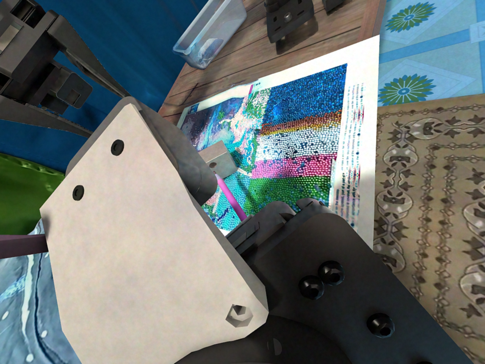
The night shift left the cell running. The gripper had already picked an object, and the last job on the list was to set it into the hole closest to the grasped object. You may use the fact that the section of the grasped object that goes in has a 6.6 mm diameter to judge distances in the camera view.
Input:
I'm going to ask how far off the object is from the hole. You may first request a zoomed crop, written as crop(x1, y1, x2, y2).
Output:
crop(150, 120, 250, 220)
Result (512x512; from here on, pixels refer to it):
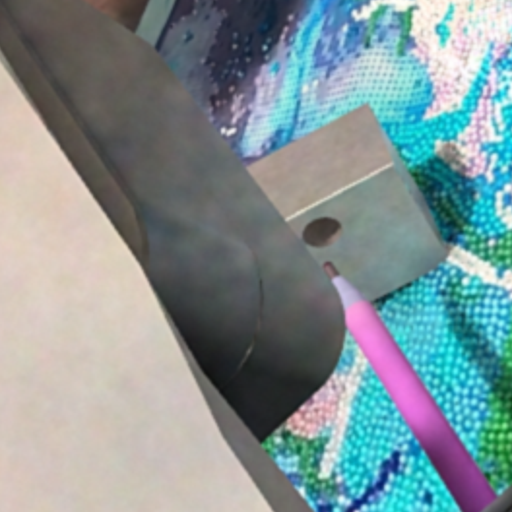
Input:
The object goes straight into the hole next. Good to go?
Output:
Not yet. Tilt the object's rear end 11° to the left, pivoting on its leading end. Shift the object 1.3 mm to the right and 8.1 mm away from the viewer. Then guide it straight in.
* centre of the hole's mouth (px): (322, 232)
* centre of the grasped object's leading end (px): (327, 265)
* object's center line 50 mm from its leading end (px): (429, 425)
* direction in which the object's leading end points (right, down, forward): [-0.50, -0.67, 0.55]
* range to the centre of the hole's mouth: 21.4 cm
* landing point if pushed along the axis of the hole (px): (310, 211)
